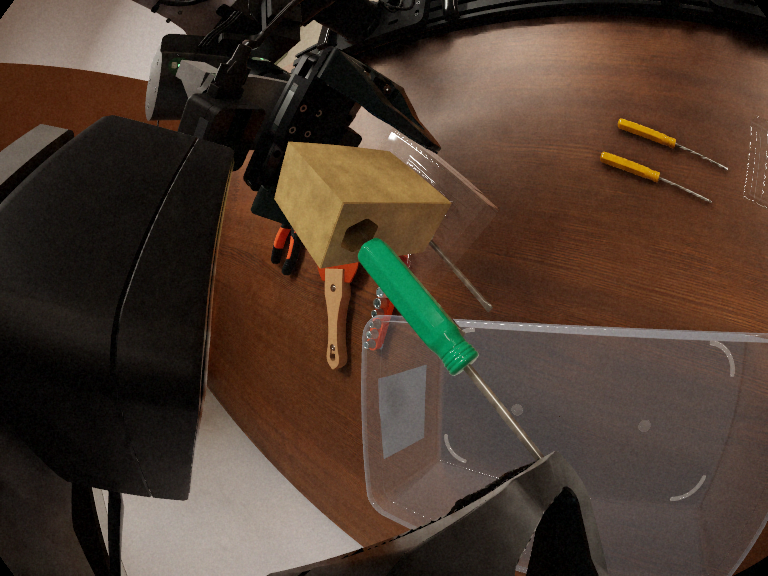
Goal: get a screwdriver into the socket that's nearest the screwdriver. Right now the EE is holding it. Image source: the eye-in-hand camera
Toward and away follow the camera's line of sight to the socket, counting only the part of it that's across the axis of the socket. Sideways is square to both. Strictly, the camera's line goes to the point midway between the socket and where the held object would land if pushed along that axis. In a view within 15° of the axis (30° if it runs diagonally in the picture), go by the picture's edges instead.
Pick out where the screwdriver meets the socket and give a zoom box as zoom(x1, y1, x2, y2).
zoom(290, 150, 470, 330)
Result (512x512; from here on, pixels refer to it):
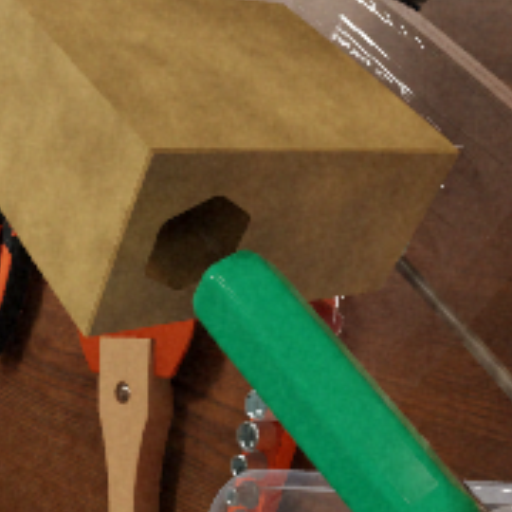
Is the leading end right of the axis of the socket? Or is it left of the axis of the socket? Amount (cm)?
0.01 cm left
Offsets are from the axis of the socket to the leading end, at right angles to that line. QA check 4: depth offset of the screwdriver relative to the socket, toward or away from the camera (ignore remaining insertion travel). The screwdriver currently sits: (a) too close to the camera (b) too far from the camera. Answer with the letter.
a
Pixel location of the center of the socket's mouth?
(198, 244)
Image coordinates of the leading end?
(224, 275)
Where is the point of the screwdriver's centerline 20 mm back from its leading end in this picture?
(318, 390)
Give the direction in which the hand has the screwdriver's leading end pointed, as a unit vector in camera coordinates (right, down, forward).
[-0.56, -0.71, 0.44]
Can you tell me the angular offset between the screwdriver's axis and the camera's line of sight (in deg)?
57
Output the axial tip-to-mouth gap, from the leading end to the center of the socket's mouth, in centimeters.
0.76
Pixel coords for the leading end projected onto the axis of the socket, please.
(229, 281)
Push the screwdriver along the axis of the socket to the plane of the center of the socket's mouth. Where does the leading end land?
(192, 238)
